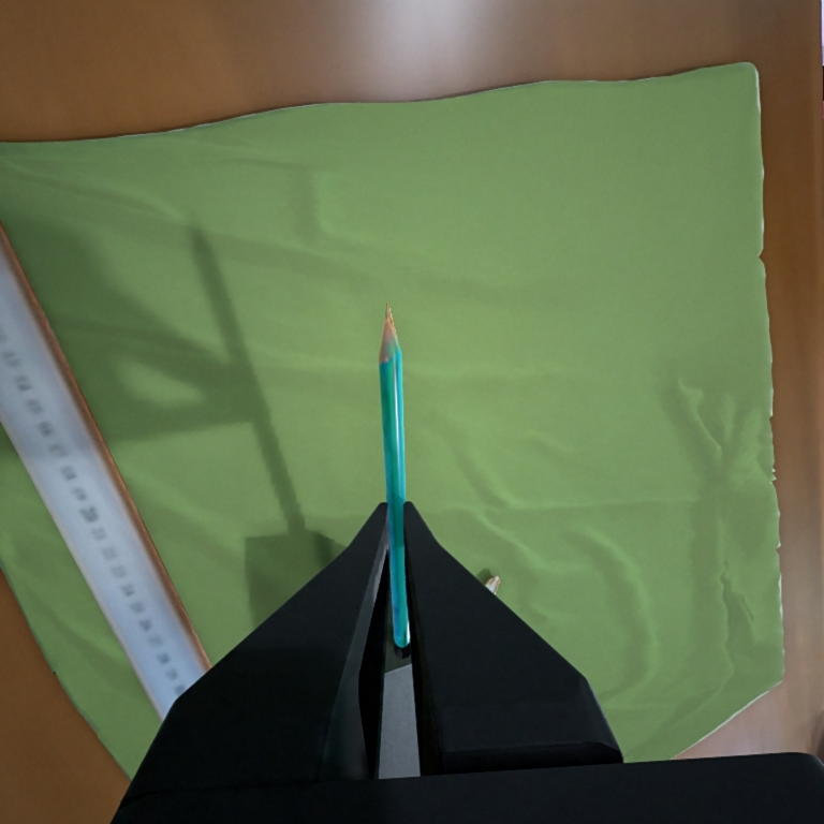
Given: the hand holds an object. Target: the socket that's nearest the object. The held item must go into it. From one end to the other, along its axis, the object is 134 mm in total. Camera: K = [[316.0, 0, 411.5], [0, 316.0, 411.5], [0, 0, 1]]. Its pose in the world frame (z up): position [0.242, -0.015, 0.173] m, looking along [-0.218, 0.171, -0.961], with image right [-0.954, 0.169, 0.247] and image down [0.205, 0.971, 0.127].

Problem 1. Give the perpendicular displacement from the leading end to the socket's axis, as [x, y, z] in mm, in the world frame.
[0.2, 0.0, 1.8]
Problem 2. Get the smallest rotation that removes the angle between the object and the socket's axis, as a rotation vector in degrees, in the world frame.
[13, -2, -3]
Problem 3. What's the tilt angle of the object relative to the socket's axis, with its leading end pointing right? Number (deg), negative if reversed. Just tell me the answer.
1
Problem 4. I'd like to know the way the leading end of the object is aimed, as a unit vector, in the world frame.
[0.10, 0.97, -0.22]
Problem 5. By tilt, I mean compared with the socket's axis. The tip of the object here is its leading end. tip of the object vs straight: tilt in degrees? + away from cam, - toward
+13°
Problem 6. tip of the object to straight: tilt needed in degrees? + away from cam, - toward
-13°
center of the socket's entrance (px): (402, 649)
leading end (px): (401, 639)
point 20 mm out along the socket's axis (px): (401, 605)
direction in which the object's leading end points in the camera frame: [0.02, 0.93, 0.36]
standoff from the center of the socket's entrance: 2.9 mm
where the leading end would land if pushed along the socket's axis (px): (401, 645)
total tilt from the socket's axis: 13 degrees
